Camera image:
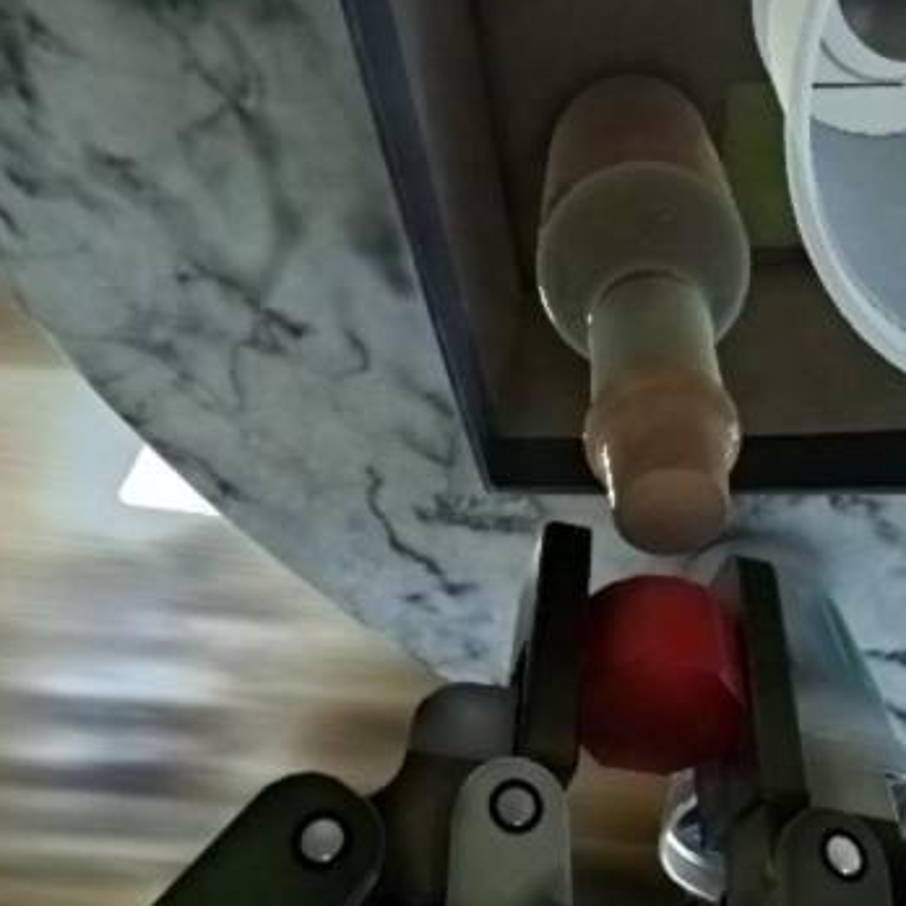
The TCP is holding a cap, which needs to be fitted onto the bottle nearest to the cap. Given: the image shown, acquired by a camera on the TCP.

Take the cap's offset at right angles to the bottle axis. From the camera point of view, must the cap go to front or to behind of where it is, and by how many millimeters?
To front, 9 mm

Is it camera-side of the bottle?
No.

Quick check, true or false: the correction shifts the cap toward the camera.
True

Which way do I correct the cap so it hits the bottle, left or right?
right
